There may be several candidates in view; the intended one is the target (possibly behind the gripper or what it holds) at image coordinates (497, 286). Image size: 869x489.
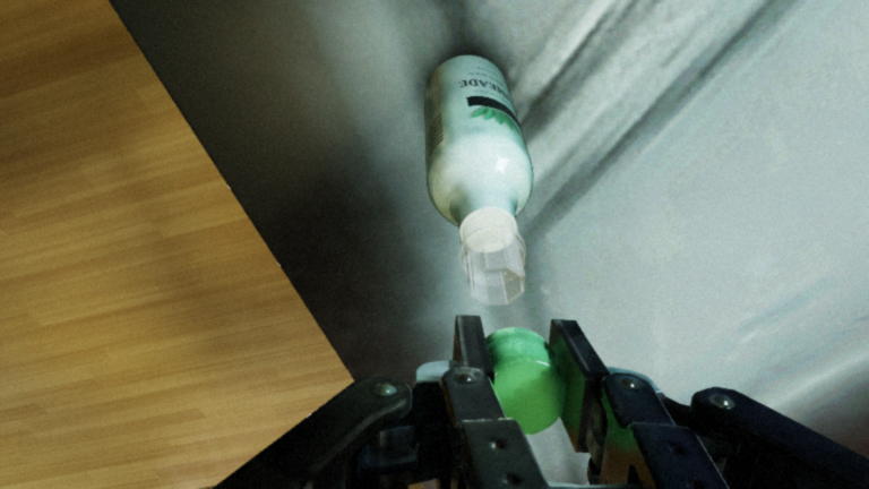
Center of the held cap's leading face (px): (512, 364)
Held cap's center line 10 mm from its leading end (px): (518, 380)
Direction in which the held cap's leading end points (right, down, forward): [-0.04, -0.27, 0.96]
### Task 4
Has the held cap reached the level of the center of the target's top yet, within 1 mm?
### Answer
No
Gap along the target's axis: 34.3 mm
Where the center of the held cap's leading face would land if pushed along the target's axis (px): (498, 286)
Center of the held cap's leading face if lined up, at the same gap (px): (510, 364)
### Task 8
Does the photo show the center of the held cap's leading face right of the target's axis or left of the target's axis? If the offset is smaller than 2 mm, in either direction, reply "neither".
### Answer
neither
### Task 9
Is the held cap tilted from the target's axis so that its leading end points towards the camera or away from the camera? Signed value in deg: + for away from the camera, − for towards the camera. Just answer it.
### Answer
24
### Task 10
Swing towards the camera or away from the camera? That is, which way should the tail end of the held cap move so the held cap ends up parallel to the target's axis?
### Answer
Away
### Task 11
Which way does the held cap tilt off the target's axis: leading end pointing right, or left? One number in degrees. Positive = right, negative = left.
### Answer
-5
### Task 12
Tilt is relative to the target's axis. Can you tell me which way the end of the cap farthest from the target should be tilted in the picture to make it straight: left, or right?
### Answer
Left
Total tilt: 24°
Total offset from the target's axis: 0.6 mm
